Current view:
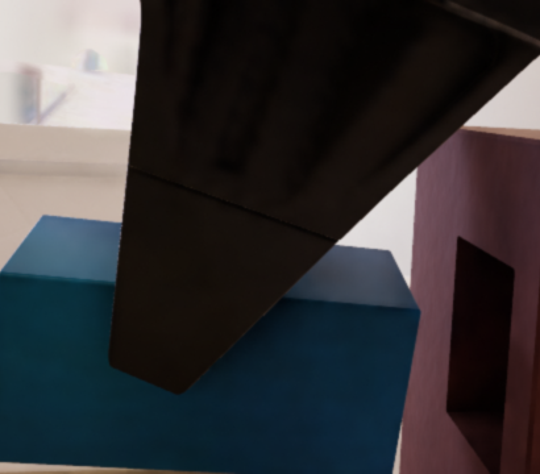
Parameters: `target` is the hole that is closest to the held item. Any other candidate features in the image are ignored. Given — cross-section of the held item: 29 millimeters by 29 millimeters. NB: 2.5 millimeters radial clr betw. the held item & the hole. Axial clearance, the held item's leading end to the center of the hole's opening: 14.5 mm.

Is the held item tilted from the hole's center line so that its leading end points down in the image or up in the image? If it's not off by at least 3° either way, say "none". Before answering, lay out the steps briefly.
Leading end at (391, 358)
50 mm back along its center line: (77, 334)
If it were straight, that would be at (76, 358)
The difference has a component of 24.1 px up in the image
At about 6.49 px/mm, that's 24.1 / 6.49 = 3.7 mm
Its rear end leans asin(3.7 / 50) = 4° that way, so its leading end points down in the image
Answer: down
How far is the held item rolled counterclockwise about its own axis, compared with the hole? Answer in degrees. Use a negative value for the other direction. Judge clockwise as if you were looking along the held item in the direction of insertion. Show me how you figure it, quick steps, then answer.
Across its leading end, its midline runs from (378, 436) to (405, 277)
Matched to the hole, that would run from (380, 441) to (403, 273)
So it's rolled about 9° clockwise
Answer: -9
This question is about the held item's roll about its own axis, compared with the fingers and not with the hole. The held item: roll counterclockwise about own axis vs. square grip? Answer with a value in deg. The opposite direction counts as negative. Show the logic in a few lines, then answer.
Across its leading end, its midline runs from (378, 436) to (405, 277)
Square in the fingers, that would run from (379, 438) to (404, 275)
So it's rolled about 3° clockwise
Answer: -3
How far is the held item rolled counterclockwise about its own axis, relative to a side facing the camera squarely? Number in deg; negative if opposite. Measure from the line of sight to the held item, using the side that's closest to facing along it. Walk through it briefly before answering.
Across its leading end, its midline runs from (378, 436) to (405, 277)
Square to the camera, that would run from (384, 447) to (398, 272)
So it's rolled about 24° clockwise
Answer: -24
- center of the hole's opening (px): (476, 349)
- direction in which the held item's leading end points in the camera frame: [0.97, 0.10, 0.20]
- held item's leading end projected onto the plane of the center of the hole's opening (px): (475, 358)
